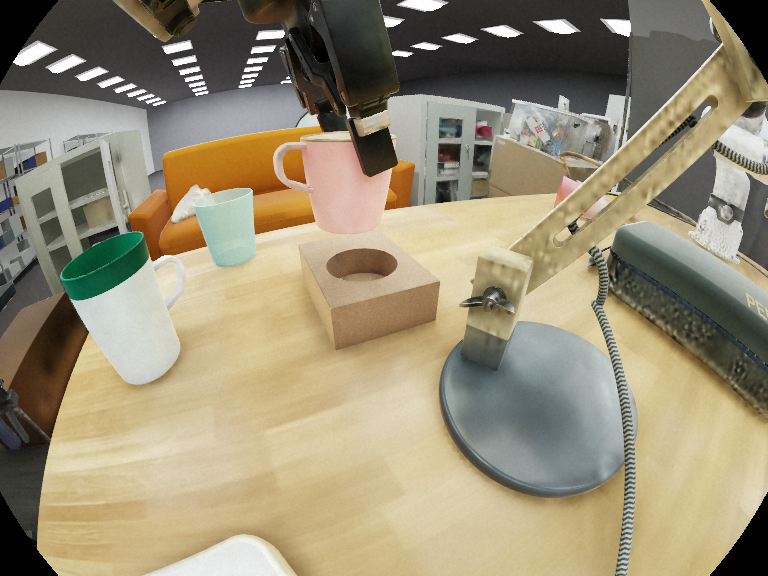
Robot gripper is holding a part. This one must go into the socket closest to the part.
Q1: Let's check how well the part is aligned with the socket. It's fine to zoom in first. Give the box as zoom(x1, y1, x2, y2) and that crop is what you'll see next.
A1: zoom(240, 80, 500, 340)
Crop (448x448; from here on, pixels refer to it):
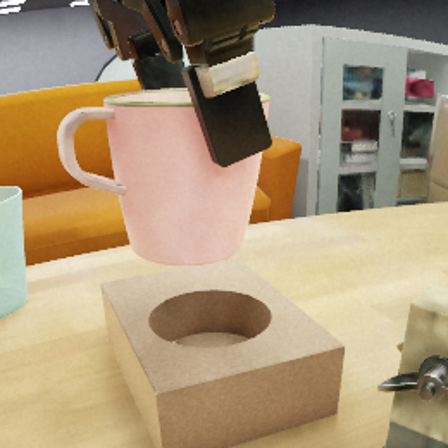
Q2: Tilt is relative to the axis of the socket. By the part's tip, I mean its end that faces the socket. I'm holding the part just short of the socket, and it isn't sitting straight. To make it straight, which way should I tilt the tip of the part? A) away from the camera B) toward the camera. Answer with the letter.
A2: B
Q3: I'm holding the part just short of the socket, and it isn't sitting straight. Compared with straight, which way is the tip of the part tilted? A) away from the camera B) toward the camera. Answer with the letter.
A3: A
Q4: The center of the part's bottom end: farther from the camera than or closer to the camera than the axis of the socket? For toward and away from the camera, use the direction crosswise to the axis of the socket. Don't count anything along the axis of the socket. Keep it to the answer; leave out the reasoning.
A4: Closer
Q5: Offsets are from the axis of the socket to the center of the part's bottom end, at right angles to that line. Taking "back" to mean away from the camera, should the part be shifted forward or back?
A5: back
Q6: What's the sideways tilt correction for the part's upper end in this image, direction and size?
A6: Left, 2°
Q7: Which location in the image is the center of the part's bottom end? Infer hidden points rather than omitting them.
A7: [187, 245]
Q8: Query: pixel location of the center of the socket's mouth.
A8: [209, 315]
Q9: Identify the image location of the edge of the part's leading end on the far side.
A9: [187, 226]
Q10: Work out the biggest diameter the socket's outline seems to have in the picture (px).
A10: 124 px
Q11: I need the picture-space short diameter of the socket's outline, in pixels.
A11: 57 px
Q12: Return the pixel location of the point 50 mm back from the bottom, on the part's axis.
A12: [186, 133]
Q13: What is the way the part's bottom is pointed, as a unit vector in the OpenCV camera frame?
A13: [-0.04, 0.83, 0.56]
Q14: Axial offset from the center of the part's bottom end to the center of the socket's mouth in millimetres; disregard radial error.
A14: 40.1 mm
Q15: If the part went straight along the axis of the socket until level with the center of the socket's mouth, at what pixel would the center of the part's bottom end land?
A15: [191, 324]
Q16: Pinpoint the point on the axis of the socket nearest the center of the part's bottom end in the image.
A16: [207, 238]
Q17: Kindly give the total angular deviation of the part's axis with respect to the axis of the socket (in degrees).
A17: 3°
